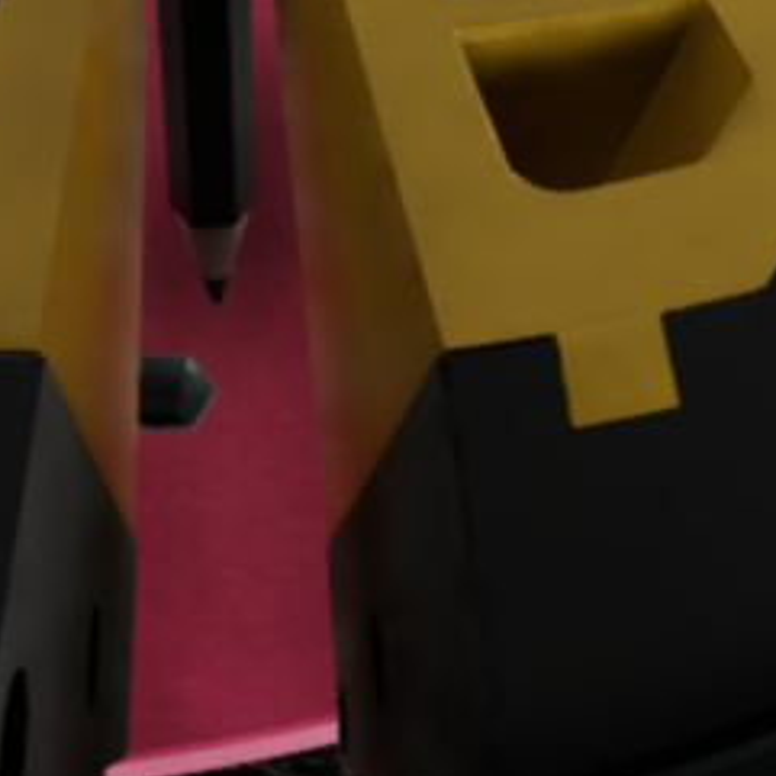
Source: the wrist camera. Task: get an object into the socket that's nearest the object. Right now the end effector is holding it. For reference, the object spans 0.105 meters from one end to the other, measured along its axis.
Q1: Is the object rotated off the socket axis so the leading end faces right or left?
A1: Right
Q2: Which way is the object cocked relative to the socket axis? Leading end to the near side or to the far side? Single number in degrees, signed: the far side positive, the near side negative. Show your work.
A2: Leading end at (216, 299)
30 mm back along its center line: (206, 55)
If it were straight, that would be at (248, 143)
The difference has a component of 93.6 px to the far side
At about 10.2 px/mm, that's 93.6 / 10.2 = 9.2 mm
Its tail end leans asin(9.2 / 30) = 18° that way, so its leading end points to the near side
Final answer: -18
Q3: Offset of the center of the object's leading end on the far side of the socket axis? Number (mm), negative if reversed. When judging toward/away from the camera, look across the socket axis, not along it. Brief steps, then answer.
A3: Leading end at (216, 299), socket at (166, 391)
Gap along the axis ≈ 8.7 mm
Pushed straight in, it lands at (208, 333)
Its miss has a component of 63.3 px to the far side
Scale that way ≈ 8.9 px/mm
Offset = 63.3 / 8.9 = 7.1 mm
Final answer: +7.1
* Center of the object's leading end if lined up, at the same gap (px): (171, 360)
